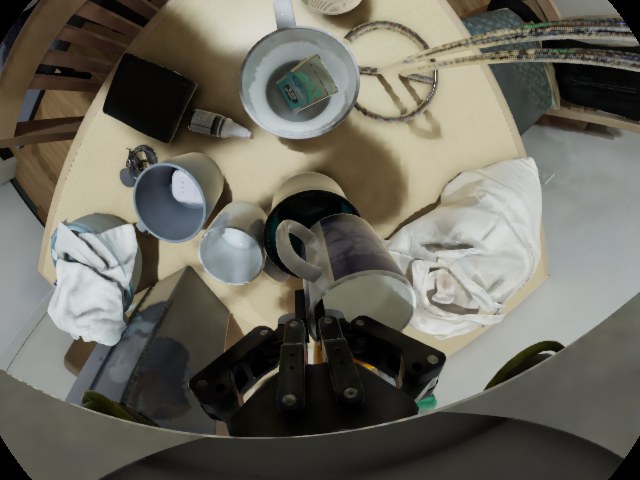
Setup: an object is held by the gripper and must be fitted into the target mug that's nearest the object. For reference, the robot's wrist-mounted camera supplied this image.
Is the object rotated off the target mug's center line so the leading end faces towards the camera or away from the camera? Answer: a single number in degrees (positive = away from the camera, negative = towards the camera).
0
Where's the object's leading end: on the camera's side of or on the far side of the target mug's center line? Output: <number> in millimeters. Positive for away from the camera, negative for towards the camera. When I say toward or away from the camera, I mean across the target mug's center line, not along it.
+7.4
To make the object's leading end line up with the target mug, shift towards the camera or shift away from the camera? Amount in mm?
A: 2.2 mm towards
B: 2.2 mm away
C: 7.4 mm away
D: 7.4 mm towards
D
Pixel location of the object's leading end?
[339, 249]
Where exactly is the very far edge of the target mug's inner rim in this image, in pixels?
[324, 276]
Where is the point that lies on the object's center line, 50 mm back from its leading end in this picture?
[350, 280]
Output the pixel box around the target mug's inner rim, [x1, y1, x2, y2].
[267, 195, 360, 277]
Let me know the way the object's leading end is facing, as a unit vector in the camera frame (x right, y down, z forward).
[-0.11, -0.47, 0.88]
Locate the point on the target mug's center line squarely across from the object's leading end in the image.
[315, 248]
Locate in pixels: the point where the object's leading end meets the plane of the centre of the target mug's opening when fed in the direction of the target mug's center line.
[337, 241]
